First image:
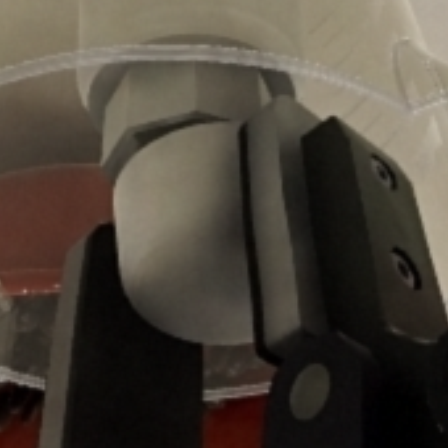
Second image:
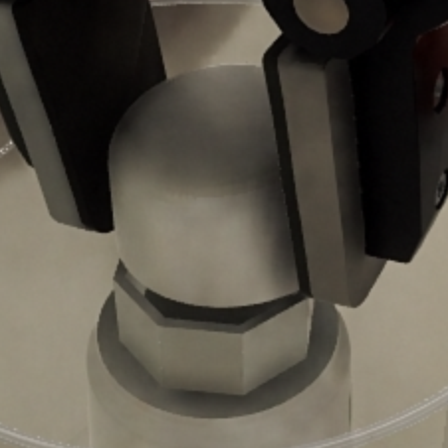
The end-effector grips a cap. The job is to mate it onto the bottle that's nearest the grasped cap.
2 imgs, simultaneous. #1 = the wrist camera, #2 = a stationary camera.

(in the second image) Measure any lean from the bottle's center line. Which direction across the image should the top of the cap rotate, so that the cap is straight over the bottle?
Right
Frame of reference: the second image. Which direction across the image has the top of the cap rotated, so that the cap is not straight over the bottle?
Left
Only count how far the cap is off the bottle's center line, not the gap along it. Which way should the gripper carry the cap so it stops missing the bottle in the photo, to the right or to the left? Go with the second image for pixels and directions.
It should carry it to the left.
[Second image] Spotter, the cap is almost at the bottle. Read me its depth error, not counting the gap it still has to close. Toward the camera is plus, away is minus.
-5.4 mm
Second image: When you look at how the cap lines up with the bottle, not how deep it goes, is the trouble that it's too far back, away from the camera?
Yes
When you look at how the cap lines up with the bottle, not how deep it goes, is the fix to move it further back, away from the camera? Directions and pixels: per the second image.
No
